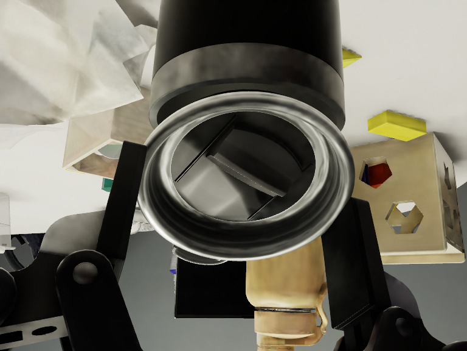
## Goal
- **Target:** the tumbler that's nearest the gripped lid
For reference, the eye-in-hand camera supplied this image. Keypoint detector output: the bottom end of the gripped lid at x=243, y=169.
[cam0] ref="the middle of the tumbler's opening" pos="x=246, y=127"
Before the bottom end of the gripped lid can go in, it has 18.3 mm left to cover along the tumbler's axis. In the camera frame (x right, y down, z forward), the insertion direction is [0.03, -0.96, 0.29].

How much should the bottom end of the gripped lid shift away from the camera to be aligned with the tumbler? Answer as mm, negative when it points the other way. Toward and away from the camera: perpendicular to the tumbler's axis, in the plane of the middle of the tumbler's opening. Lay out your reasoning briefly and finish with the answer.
Leading end at x=243, y=169, tumbler at x=246, y=127
Gap along the axis ≈ 18.3 mm
Pushed straight in, it lands at x=244, y=120
Its miss has a component of 6.1 px toward the camera
Scale that way ≈ 1.12 px/mm
Offset = 6.1 / 1.12 = 5.4 mm
So: 5.4
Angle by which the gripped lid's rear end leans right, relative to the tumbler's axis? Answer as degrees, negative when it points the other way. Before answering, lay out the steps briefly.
Leading end at x=243, y=169
10 mm back along its center line: x=244, y=189
If it were straight, that would be at x=242, y=198
The difference has a component of 1.9 px right
At about 3.02 px/mm, that's 1.9 / 3.02 = 0.6 mm
Its rear end leans asin(0.6 / 10) = 3° that way, so its leading end points left
So: 3
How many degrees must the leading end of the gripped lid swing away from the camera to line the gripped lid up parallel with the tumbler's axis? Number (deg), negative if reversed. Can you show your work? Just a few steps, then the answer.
If it were straight, the gripped lid would be seen about 73° from end-on
It's seen about 41° from end-on
Its rear end leans 73 - 41 = 32° toward the camera, so its leading end points away from the camera
So: -32
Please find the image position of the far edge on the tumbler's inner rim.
x=245, y=156
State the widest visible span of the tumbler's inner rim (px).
180
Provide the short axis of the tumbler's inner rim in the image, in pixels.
73
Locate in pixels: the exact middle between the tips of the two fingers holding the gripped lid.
x=244, y=172
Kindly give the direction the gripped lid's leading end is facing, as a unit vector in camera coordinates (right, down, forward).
[-0.03, -0.66, 0.75]
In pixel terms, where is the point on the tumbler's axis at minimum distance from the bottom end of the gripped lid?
x=244, y=174
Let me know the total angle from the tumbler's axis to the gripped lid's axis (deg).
32
